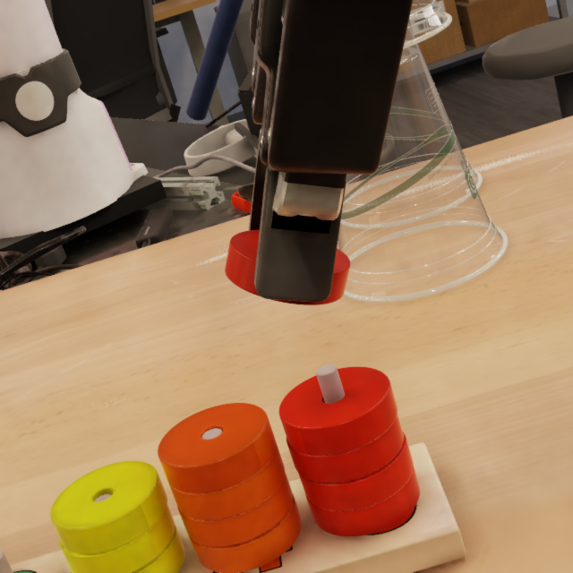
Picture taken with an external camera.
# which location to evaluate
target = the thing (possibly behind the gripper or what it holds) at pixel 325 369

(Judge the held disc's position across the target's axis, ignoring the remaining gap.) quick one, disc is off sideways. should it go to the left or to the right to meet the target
to the right
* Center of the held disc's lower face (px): (284, 281)
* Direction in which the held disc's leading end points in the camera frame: [-0.19, 0.92, 0.34]
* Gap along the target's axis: 32.1 mm
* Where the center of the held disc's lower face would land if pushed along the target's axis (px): (313, 372)
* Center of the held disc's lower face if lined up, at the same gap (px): (297, 278)
